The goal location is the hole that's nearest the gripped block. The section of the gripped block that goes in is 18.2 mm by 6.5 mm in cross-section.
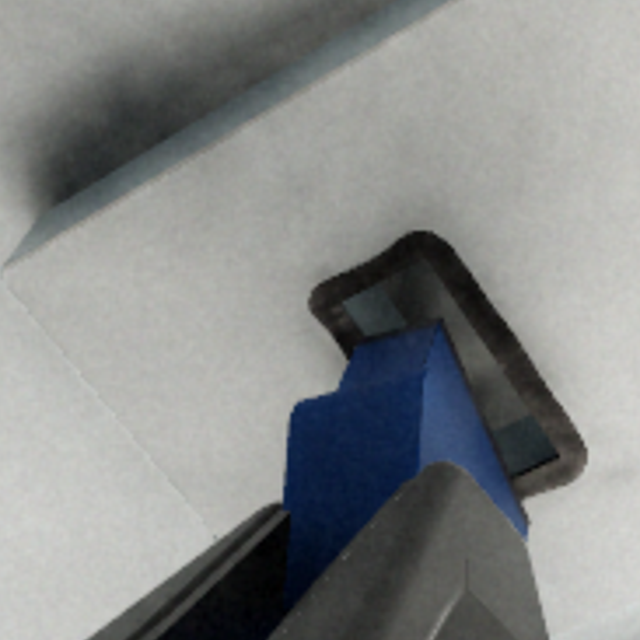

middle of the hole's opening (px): (452, 382)
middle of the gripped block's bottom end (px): (446, 433)
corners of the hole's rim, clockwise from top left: (337, 303), (426, 256), (562, 456), (476, 496)
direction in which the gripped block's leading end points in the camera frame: [0.17, -0.53, 0.83]
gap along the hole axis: 3.0 mm
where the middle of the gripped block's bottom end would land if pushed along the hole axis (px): (450, 411)
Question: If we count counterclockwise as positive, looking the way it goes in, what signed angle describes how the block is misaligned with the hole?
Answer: -10.4°
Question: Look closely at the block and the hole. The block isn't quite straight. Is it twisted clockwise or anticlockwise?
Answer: clockwise
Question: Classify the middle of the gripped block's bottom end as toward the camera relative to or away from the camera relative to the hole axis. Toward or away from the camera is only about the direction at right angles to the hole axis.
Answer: away
